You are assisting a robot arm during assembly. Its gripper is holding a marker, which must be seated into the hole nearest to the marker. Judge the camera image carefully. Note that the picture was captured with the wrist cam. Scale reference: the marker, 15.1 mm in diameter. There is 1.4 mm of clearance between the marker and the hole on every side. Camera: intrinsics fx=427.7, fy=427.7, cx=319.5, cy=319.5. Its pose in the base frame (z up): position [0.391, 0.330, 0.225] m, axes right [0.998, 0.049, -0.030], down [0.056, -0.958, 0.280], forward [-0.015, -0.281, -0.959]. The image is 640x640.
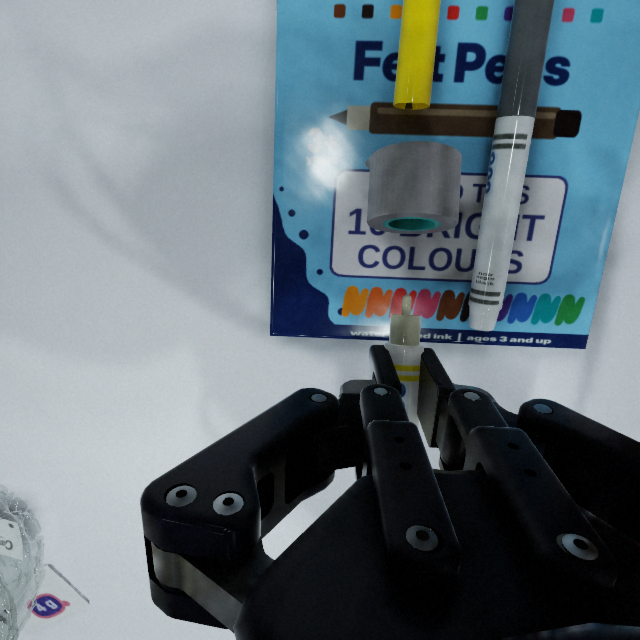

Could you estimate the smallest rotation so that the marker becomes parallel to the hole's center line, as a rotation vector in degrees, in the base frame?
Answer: [-4, 0, 0]
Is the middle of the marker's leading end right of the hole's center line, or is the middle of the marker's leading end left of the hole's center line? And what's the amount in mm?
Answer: left, 0.2 mm
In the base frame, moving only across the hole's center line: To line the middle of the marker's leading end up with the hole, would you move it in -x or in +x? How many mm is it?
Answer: +x, 0.8 mm
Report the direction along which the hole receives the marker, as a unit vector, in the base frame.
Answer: [0.00, 0.96, -0.29]
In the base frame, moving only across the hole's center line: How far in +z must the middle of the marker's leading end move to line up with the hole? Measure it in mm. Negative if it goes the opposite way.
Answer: -3.1
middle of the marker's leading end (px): [407, 294]
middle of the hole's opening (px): [411, 224]
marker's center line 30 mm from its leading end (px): [402, 372]
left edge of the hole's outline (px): [388, 224]
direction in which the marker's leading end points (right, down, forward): [0.05, -1.00, -0.06]
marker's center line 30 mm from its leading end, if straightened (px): [403, 373]
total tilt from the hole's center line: 4.2°
